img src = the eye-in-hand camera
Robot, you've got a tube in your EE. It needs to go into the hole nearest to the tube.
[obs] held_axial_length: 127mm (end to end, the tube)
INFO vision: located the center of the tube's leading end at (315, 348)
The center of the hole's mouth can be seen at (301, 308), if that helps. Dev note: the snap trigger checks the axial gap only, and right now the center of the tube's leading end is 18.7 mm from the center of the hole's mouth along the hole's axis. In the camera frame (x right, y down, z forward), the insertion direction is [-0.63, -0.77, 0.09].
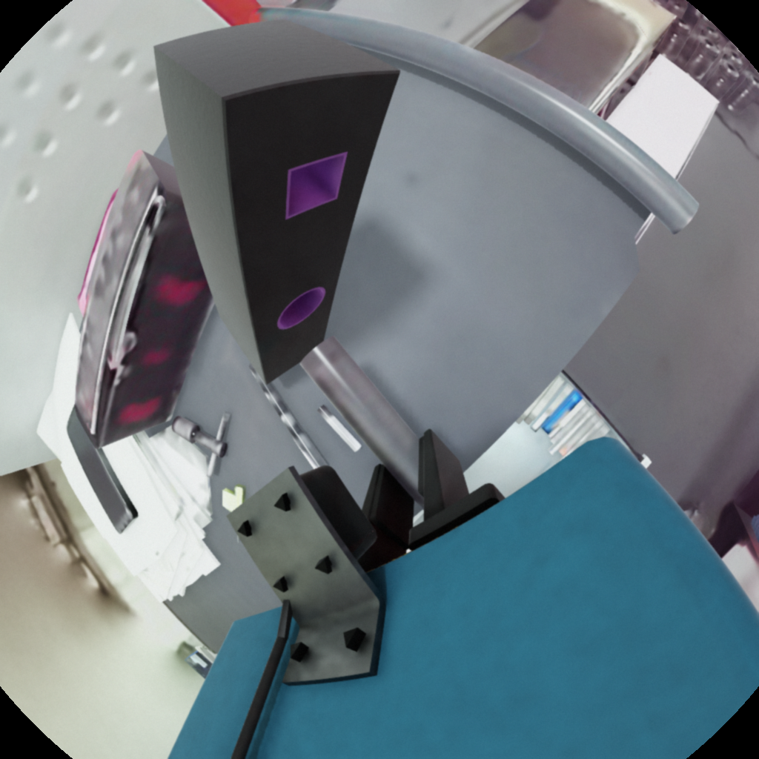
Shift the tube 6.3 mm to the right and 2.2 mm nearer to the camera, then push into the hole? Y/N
No. Tilt the tube's tail end 6 degrees nearer to the camera, pivoting on its leading end. Then make that move, and slide it straight in.
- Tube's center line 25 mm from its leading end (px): (349, 390)
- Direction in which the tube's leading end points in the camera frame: [-0.63, -0.77, -0.02]
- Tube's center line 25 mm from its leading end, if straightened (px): (348, 390)
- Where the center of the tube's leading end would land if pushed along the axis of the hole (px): (292, 318)
